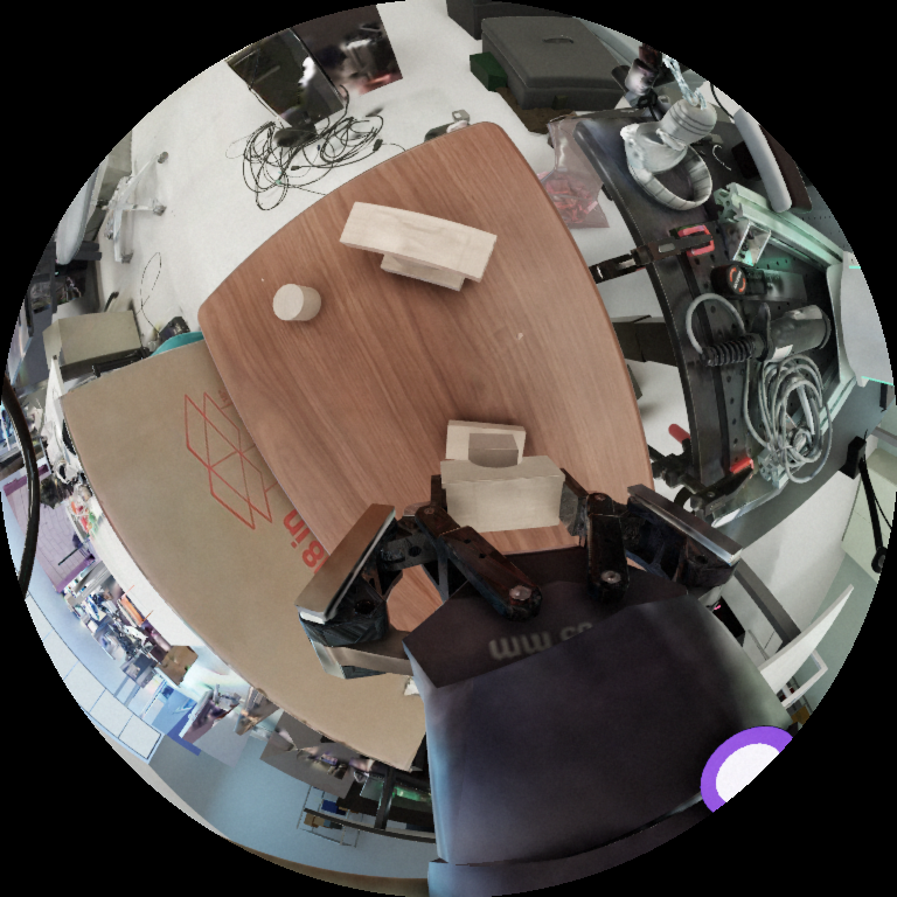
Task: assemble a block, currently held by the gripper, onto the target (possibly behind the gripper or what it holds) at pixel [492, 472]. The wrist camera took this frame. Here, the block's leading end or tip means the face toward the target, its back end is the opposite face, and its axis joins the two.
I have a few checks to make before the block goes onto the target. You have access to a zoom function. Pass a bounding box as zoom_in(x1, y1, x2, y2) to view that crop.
zoom_in(360, 360, 550, 550)
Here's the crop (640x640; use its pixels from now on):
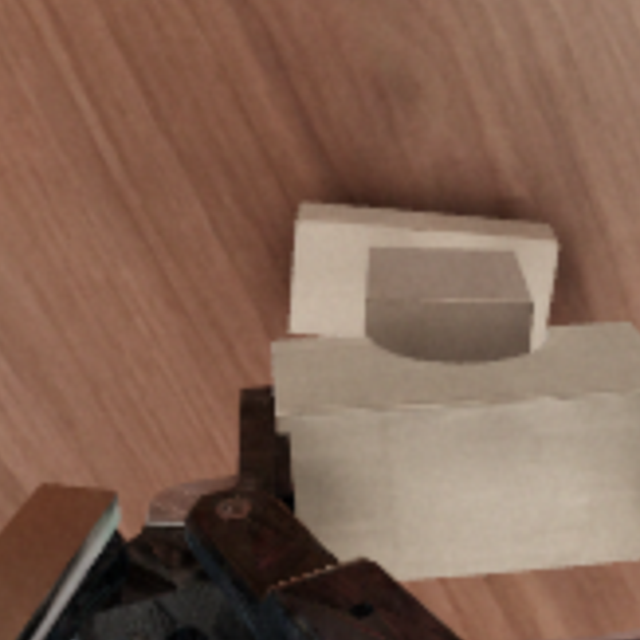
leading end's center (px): (455, 410)
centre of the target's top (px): (446, 380)
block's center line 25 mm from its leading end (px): (484, 479)
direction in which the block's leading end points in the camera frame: [-0.04, -0.31, 0.95]
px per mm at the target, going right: 5.7
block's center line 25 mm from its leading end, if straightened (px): (464, 485)
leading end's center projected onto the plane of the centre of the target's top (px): (453, 395)

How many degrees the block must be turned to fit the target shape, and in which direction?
2° clockwise

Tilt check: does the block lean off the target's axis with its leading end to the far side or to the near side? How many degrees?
far side, 1°

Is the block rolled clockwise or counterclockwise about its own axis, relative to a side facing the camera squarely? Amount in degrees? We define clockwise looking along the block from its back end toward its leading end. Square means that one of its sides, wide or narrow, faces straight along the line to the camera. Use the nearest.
clockwise, 22°

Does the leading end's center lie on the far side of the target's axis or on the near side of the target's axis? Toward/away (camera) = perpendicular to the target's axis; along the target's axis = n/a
far side

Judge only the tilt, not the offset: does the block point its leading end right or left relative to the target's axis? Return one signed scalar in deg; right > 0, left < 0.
-7

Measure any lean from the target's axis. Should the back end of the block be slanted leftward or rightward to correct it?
It should be slanted leftward.
